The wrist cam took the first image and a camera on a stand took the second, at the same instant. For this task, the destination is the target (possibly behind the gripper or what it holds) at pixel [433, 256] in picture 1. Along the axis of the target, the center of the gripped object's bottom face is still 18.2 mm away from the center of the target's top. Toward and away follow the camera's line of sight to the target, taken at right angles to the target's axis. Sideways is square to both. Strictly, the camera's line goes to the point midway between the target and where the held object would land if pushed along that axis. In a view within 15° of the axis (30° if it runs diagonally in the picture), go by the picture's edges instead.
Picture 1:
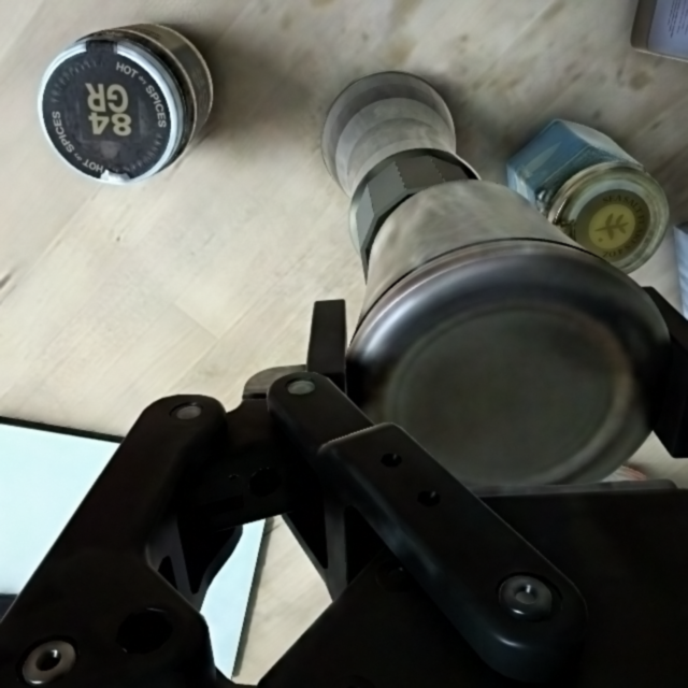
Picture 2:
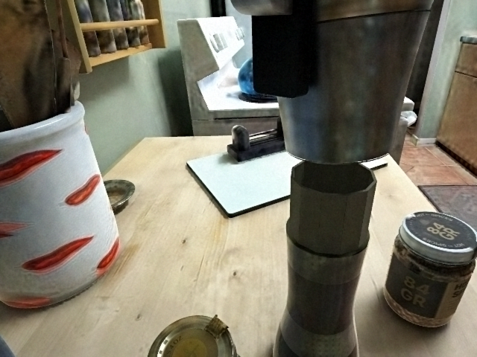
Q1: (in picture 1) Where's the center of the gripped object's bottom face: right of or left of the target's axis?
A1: right
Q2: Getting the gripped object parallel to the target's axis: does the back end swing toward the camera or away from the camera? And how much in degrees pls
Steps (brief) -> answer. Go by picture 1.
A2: If it were straight, the gripped object would be seen about 23° from end-on
It's seen about 28° from end-on
Its back end leans 28 - 23 = 5° away from the camera, so its leading end points toward the camera
Answer: 5° toward
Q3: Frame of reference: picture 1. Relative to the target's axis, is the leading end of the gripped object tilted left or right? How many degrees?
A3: 3° right
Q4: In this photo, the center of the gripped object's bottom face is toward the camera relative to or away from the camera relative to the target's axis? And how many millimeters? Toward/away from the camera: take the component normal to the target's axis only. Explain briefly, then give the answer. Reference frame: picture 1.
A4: Picture 1: leading end at (459, 265), target at (433, 256)
Picture 2: leading end at (336, 145), target at (332, 173)
Let g be the gap along the axis, d the offset away from picture 1's camera, and s the offset to the right in picture 1
s ≈ 5.4 mm
In picture 1 it looks 5.0 mm out along the axis: 0.37 g + 0.93 d - 0.03 s = 5.0
In picture 2 it looks 13.6 mm out along the axis: 0.89 g + 0.06 d - 0.46 s = 13.6
Solving: g = 18.2 mm, d = -1.7 mm
Answer: 1.7 mm toward
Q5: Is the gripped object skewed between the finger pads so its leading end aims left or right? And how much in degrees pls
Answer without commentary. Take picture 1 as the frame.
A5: 0°
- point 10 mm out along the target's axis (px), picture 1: (438, 268)
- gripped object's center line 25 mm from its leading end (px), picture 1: (475, 312)
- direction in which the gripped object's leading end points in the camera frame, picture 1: [-0.01, -0.53, 0.84]
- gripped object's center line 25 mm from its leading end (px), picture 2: (338, 91)
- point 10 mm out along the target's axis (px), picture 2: (333, 156)
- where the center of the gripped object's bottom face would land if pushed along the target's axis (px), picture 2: (333, 179)
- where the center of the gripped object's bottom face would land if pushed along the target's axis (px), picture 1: (448, 243)
